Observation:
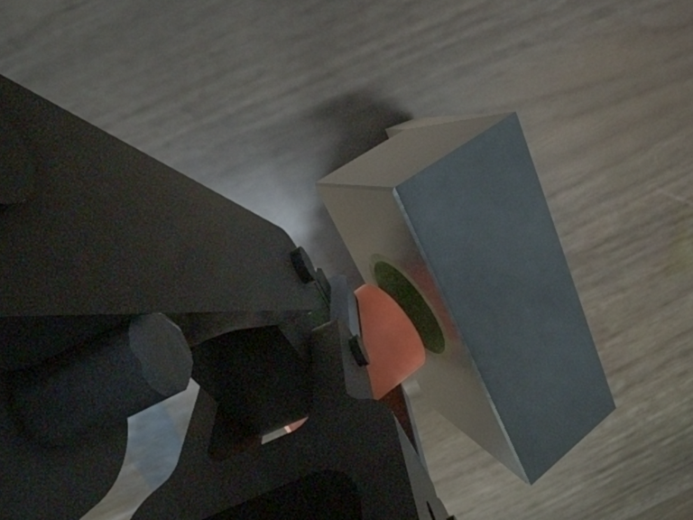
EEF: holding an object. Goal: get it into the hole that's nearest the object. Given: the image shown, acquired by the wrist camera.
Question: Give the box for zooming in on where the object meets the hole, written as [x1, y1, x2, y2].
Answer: [320, 200, 490, 370]
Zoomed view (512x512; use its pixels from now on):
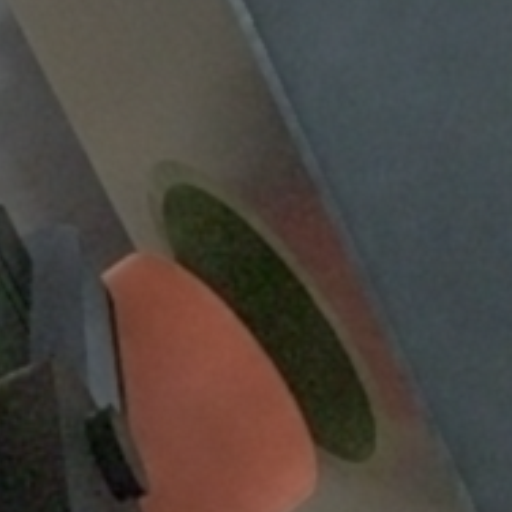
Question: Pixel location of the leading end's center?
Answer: (217,374)
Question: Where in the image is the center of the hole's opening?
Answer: (263,323)
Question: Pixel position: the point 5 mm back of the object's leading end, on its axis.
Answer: (171,407)
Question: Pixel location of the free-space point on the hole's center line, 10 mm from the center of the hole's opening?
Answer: (162,395)
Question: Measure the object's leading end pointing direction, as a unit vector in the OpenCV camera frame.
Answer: [0.79, -0.52, 0.32]
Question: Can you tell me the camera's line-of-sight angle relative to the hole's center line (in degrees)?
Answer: 72.7°
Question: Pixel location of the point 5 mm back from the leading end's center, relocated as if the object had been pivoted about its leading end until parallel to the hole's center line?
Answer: (170,407)
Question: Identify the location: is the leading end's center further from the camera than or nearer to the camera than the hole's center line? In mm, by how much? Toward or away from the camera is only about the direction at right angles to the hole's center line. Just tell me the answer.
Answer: Further, 9.7 mm
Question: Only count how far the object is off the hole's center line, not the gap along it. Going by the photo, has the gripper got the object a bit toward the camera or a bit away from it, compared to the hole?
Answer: A bit away from the camera, 9.7 mm.
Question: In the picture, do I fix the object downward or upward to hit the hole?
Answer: Fix it upward in the picture.
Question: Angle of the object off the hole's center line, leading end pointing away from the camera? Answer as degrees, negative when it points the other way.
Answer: 4.2
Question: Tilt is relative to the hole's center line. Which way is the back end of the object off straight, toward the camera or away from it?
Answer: Toward the camera, by 4.2°.
